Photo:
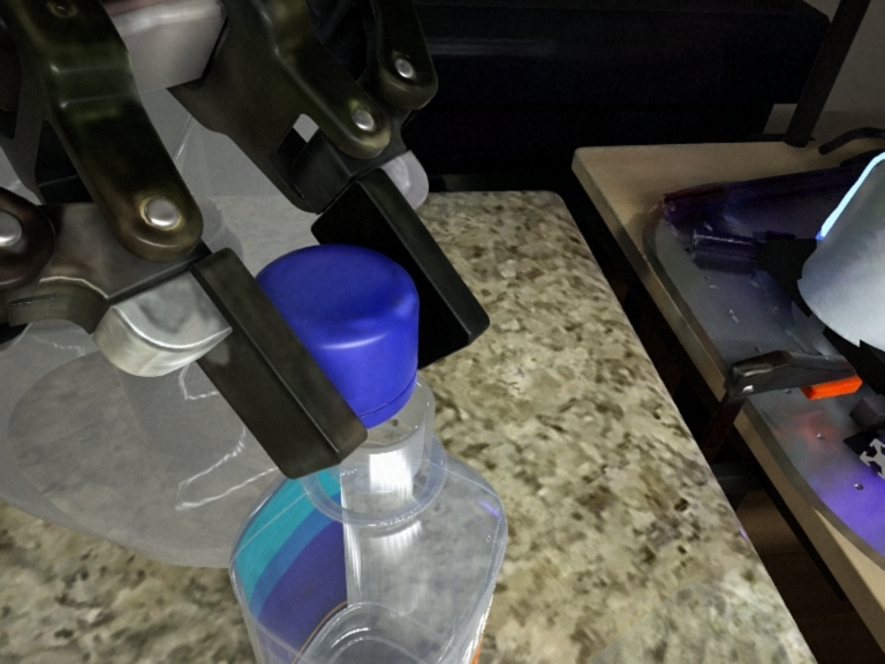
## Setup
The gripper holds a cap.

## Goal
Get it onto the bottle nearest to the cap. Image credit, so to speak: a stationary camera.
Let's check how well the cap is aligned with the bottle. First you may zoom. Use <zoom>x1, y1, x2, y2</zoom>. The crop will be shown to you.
<zoom>200, 220, 520, 540</zoom>
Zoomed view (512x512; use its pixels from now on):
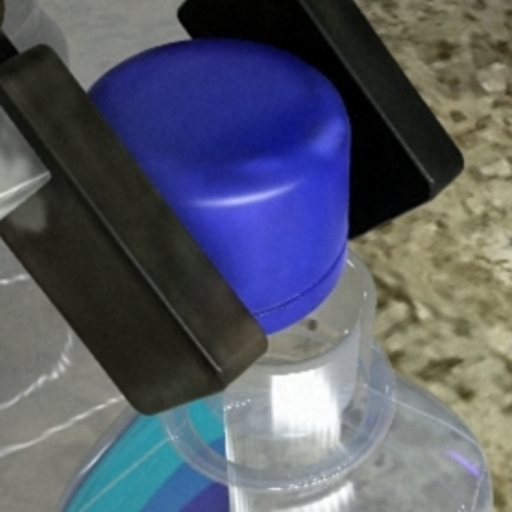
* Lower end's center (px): (219, 247)
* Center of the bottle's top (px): (277, 295)
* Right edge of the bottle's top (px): (377, 291)
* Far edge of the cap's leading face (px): (219, 165)
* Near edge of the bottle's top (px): (282, 376)
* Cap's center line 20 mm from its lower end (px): (211, 117)
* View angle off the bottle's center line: 41.7°
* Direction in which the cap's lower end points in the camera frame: [-0.06, 0.76, 0.65]
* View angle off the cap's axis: 45.5°
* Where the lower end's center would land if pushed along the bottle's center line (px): (221, 291)
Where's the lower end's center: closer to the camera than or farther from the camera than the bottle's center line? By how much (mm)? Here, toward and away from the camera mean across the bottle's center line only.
Farther, 1.0 mm
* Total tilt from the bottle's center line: 1.1°
